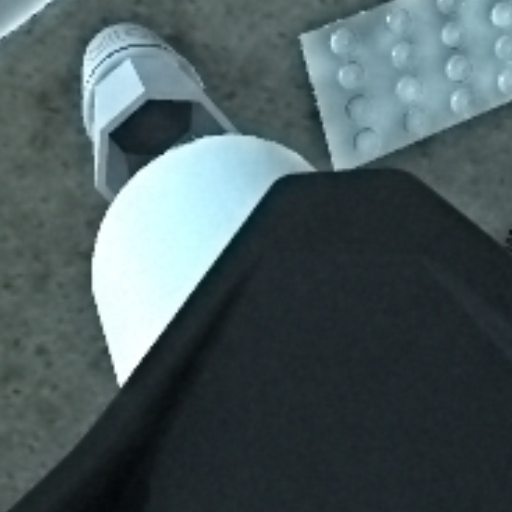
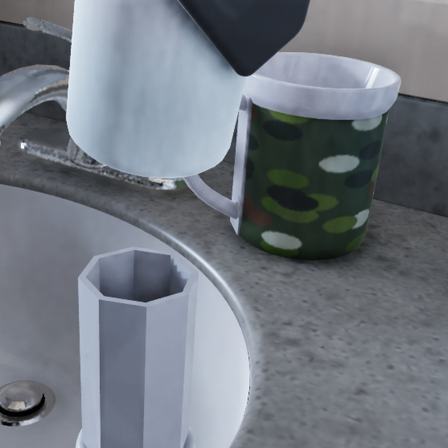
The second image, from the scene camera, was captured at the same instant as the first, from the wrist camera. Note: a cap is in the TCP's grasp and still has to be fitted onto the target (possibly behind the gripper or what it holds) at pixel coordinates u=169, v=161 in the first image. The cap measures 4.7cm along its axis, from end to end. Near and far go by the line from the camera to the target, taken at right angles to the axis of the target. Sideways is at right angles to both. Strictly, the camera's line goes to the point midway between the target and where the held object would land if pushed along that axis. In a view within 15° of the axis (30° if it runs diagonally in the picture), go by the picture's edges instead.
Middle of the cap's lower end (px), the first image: (213,244)
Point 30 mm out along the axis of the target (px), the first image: (199,227)
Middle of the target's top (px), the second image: (139,274)
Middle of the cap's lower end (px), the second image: (148,138)
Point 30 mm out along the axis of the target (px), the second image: (142,135)
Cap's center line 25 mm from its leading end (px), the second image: (169,5)
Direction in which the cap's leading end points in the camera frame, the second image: [-0.20, 0.79, 0.58]
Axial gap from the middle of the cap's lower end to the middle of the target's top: 30.2 mm
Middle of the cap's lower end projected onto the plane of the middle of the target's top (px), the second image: (145,280)
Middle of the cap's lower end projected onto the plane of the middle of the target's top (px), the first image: (179,173)

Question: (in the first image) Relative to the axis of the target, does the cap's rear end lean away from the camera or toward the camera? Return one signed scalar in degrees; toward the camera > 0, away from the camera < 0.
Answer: -12

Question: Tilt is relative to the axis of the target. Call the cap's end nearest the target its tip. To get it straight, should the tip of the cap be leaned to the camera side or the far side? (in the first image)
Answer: Lean it 12° to the far side.

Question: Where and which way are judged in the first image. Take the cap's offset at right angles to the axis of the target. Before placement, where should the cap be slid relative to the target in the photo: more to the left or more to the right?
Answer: It should be slid more to the left.

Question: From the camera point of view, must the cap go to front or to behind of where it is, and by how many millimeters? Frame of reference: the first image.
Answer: To front, 2.7 mm

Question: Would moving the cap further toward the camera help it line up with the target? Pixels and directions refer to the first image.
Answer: Yes

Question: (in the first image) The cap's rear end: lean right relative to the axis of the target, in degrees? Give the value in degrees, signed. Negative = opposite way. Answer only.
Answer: 4

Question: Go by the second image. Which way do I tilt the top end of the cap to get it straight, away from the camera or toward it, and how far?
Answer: Away from the camera, 10 degrees

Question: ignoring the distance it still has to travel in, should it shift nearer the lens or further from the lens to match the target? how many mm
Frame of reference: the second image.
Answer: further from the lens, 2.5 mm

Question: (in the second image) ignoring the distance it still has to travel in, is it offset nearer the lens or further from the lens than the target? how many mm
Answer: nearer the lens, 2.5 mm
